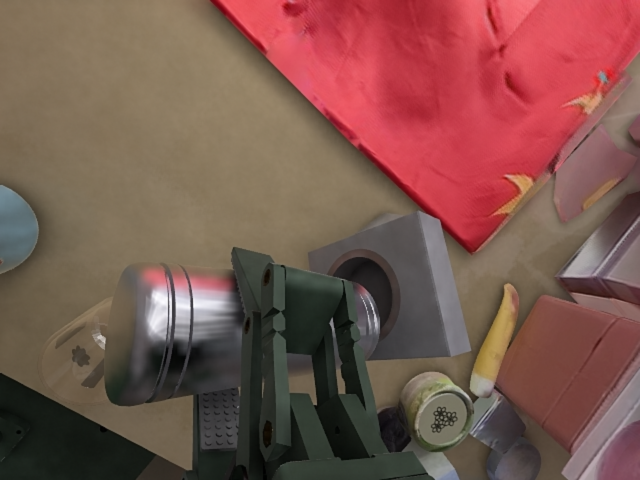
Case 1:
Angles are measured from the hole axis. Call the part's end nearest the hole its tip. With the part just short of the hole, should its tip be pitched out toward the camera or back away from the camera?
Back away from the camera

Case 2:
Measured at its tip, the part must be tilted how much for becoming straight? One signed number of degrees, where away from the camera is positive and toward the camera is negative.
+3.9°

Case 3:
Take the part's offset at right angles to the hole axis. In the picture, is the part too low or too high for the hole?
It's too low in the picture.

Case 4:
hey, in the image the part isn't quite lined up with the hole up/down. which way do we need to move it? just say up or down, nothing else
up

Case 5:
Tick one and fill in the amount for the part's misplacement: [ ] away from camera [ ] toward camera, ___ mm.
Toward camera, 5.1 mm
